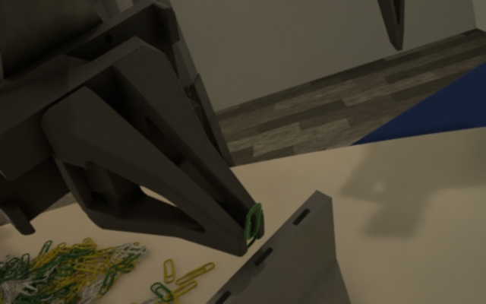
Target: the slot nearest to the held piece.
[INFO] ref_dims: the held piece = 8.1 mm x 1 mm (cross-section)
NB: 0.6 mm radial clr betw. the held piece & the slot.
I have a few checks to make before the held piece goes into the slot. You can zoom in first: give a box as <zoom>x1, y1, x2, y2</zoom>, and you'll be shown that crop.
<zoom>180, 140, 320, 280</zoom>
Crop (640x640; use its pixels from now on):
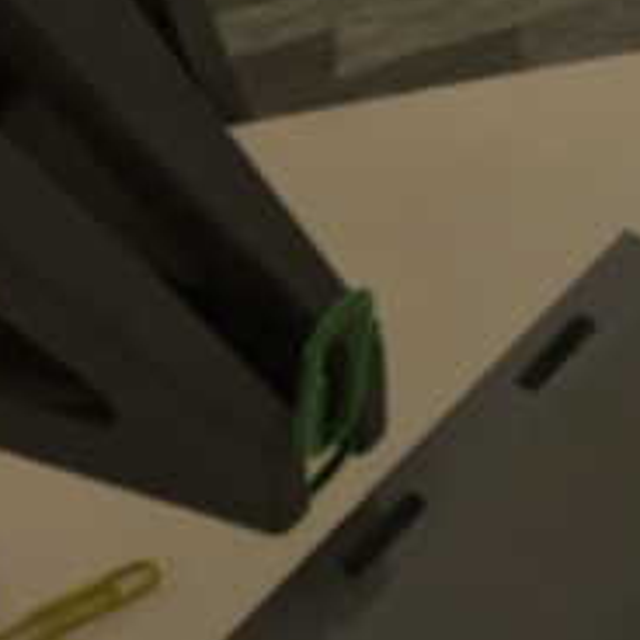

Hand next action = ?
Tilt the held piece's rear end 10.3 deg to the left and 14.3 deg further from the camera, pivoting on its leading end. Move the held piece 3.7 mm to the right and 2.1 mm nearer to the camera. Then push it straight in.
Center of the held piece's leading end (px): (321, 482)
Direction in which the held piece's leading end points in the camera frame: [-0.05, 0.58, 0.81]
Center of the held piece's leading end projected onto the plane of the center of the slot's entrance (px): (332, 525)
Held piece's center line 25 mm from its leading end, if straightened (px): (264, 271)
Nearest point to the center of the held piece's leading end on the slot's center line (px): (372, 491)
